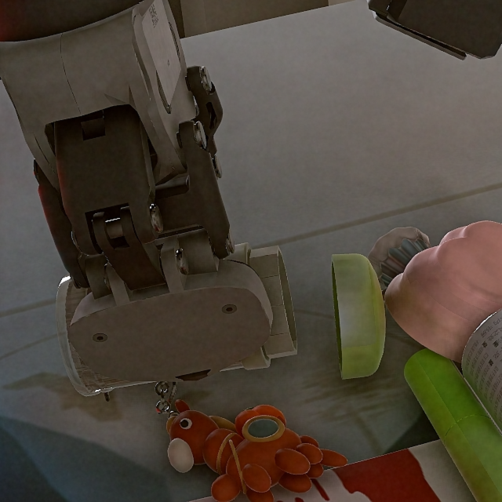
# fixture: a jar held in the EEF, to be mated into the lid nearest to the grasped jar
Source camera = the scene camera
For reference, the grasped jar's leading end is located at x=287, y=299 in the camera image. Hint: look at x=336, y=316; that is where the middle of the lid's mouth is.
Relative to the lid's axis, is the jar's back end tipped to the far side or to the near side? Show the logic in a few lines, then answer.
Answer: If it were straight, the jar would be seen about 91° from end-on
It's seen about 95° from end-on
Its back end leans 95 - 91 = 4° to the far side, so its leading end points to the near side
=> far side

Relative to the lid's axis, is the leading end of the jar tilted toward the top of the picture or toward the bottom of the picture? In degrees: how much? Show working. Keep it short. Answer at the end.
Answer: Leading end at x=287, y=299
10 mm back along its center line: x=258, y=304
If it were straight, that would be at x=258, y=302
The difference has a component of 2.6 px toward the bottom of the picture
At about 2.96 px/mm, that's 2.6 / 2.96 = 0.9 mm
Its back end leans asin(0.9 / 10) = 5° that way, so its leading end points toward the top of the picture
=> up, 5 degrees

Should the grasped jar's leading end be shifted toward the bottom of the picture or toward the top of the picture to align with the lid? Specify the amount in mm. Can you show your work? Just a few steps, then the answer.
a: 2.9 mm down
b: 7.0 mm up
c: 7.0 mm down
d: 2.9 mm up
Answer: Leading end at x=287, y=299, lid at x=336, y=316
Gap along the axis ≈ 16.4 mm
Pushed straight in, it lands at x=336, y=295
Its miss has a component of 20.7 px toward the top of the picture
Scale that way ≈ 2.94 px/mm
Offset = 20.7 / 2.94 = 7.0 mm
=> c

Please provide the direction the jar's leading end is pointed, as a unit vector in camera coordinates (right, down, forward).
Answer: [0.98, -0.17, -0.11]

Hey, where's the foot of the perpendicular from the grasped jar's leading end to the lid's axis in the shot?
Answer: x=289, y=320
